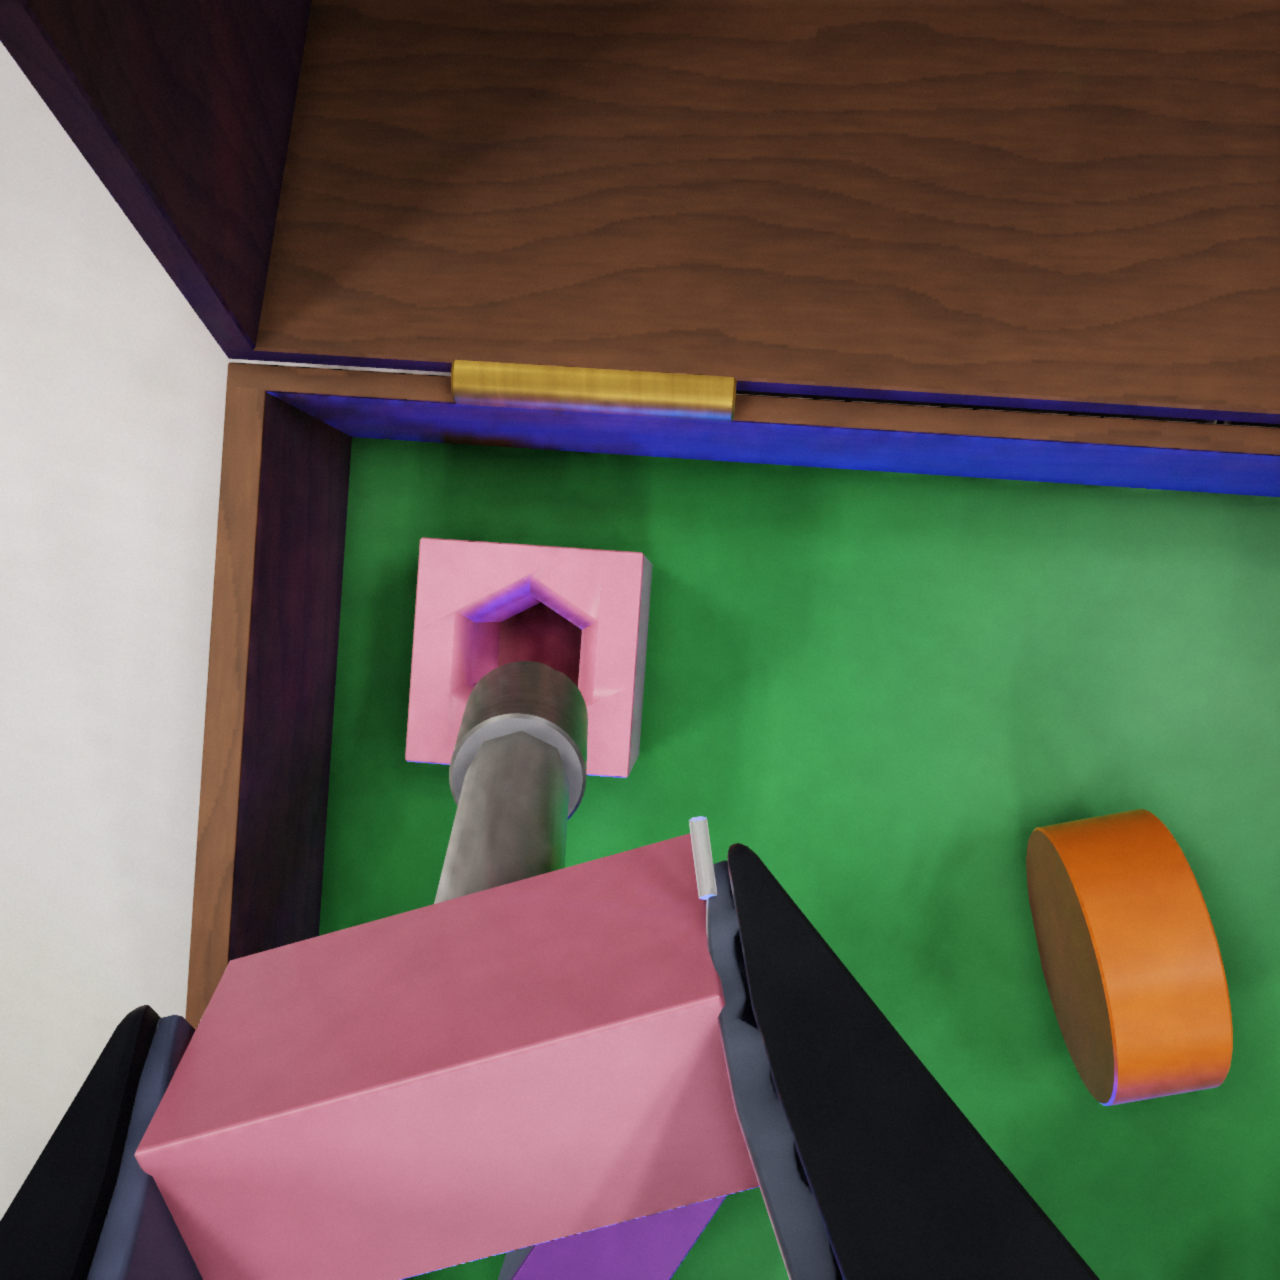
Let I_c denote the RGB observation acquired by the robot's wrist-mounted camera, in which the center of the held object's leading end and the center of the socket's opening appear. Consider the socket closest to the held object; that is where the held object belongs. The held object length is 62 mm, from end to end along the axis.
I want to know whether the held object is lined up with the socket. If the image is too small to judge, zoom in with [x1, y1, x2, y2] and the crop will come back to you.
[250, 530, 800, 1080]
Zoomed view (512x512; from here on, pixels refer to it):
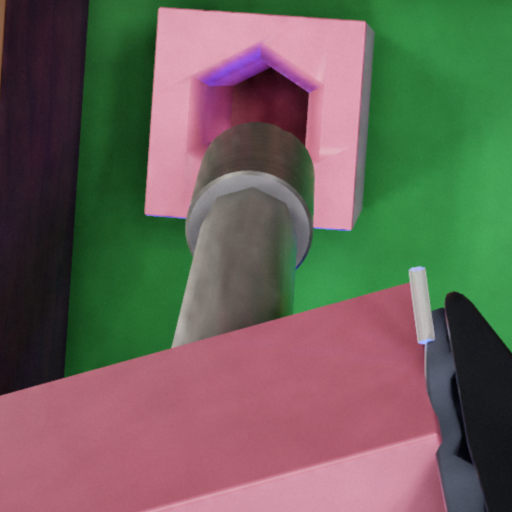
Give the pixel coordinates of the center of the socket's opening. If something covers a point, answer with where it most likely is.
(254, 119)
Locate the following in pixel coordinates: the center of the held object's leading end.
(257, 175)
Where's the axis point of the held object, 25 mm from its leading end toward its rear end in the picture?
(240, 286)
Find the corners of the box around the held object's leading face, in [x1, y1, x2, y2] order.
[200, 121, 314, 227]
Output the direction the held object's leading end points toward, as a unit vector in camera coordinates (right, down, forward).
[-0.03, -0.30, 0.95]
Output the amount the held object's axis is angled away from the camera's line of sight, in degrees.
21°
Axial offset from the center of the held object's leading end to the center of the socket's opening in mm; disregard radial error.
Can't tell exactly when looking along the axis: roughly 27 to 44 mm. A side view would help.
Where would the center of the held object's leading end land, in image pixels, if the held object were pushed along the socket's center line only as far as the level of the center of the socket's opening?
(289, 157)
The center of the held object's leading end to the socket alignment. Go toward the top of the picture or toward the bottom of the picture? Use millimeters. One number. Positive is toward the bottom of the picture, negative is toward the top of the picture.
-4.8
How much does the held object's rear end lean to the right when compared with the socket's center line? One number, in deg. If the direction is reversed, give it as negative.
4
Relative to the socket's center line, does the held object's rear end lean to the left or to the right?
Right
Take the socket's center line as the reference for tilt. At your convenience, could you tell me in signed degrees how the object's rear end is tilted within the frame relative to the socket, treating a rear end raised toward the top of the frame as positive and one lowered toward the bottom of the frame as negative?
-17°
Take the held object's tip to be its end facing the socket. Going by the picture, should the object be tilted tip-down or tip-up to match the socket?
tip-down
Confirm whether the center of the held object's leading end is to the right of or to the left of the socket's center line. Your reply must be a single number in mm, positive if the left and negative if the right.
-4.3
